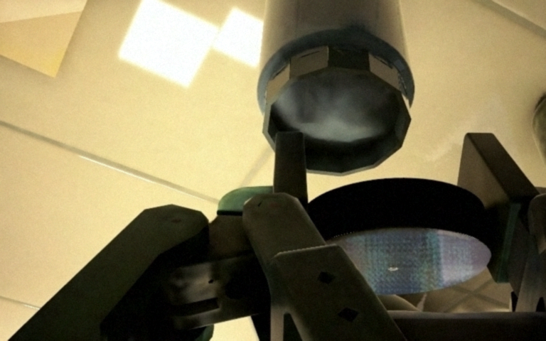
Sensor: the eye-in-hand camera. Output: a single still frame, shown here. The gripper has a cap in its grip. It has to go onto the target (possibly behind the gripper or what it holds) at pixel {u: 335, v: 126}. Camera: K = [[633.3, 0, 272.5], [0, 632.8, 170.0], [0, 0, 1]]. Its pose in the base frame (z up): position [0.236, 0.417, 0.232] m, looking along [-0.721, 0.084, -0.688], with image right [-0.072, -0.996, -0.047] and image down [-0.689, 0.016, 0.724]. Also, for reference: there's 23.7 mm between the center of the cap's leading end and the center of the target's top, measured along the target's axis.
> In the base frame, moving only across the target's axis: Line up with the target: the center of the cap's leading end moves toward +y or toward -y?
+y
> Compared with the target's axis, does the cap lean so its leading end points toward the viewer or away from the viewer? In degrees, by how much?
Toward, 15 degrees
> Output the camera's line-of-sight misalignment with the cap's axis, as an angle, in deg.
66 degrees
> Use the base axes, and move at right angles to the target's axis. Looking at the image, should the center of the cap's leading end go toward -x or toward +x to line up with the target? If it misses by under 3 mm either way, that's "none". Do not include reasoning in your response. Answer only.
+x
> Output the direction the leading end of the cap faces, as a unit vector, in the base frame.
[0.26, 0.01, -0.96]
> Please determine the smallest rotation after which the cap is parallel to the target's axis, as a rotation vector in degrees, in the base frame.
[-1, 15, 0]
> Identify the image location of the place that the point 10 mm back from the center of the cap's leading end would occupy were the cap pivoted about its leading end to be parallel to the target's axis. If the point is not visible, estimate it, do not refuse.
(392, 252)
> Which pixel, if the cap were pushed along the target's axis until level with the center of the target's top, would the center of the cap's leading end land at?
(382, 150)
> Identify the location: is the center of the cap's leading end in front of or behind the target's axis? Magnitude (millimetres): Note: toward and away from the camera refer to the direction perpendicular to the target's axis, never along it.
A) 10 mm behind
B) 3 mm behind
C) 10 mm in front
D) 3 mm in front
A
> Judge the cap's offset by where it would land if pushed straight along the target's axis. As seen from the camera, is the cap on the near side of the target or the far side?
far
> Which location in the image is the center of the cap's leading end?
(389, 219)
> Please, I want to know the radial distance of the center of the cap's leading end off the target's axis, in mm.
15 mm
